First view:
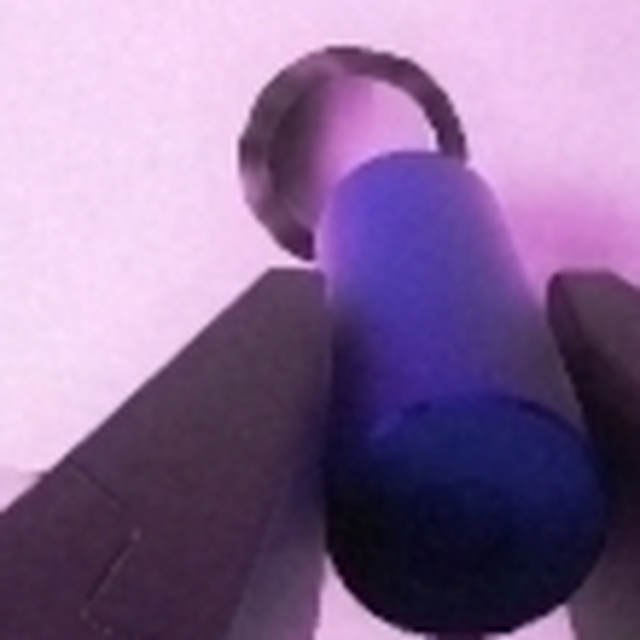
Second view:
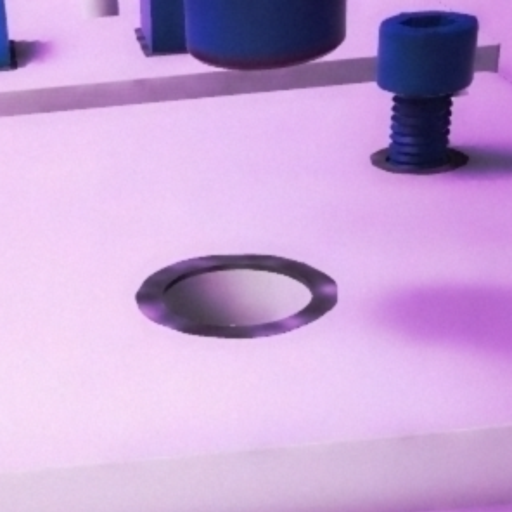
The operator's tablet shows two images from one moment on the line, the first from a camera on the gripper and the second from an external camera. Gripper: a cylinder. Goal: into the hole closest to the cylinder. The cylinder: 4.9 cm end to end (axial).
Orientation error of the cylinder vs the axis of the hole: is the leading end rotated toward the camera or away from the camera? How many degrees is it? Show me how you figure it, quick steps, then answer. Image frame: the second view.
If it were straight, the cylinder would be seen about 76° from end-on
It's seen about 72° from end-on
Its tail end leans 76 - 72 = 4° toward the camera, so its leading end points away from the camera
Final answer: 4° away

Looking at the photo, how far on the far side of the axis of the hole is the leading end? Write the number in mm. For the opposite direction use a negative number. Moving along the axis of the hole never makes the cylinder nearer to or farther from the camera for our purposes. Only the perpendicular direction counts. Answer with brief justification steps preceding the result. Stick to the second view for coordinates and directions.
The second view: leading end at (265, 44), hole at (236, 293)
The first view: leading end at (411, 239), hole at (354, 161)
Let g be the gap along the axis, d the offset away from the second view's camera, and s the offset to the right in the second view
s ≈ 2.8 mm
In the second view it looks 24.2 mm out along the axis: 0.91 g + 0.41 d = 24.2
In the first view it looks 7.6 mm out along the axis: 0.23 g - 0.84 d + 0.49 s = 7.6
Solving: g = 26.6 mm, d = -0.1 mm
Final answer: -0.1

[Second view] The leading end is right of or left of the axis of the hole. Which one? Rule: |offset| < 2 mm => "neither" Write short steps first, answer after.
Leading end at (265, 44), hole at (236, 293)
Gap along the axis ≈ 26.7 mm
Pushed straight in, it lands at (262, 293)
Its miss has a component of 25.5 px right
Scale that way ≈ 9.07 px/mm
Offset = 25.5 / 9.07 = 2.8 mm
Final answer: right

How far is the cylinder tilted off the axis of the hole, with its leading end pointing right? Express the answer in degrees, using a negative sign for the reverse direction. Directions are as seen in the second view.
2
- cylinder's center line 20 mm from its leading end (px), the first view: (429, 329)
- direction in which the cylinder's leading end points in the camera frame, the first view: [-0.01, -0.13, 0.99]
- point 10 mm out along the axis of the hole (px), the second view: (236, 207)
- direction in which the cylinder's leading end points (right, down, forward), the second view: [0.12, 0.79, 0.60]
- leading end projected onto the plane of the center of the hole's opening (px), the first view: (381, 168)
